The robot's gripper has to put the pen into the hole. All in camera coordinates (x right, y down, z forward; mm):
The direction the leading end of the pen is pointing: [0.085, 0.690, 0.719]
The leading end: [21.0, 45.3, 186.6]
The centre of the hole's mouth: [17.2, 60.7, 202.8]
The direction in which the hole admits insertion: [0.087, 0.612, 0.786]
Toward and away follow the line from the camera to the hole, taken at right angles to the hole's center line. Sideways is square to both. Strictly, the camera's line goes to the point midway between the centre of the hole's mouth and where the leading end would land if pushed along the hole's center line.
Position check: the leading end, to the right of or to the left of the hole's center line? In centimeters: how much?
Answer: 0.6 cm right
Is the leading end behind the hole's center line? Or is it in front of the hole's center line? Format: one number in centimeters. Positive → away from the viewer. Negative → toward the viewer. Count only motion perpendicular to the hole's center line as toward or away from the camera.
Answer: 0.2
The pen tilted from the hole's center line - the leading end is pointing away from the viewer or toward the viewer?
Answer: Toward
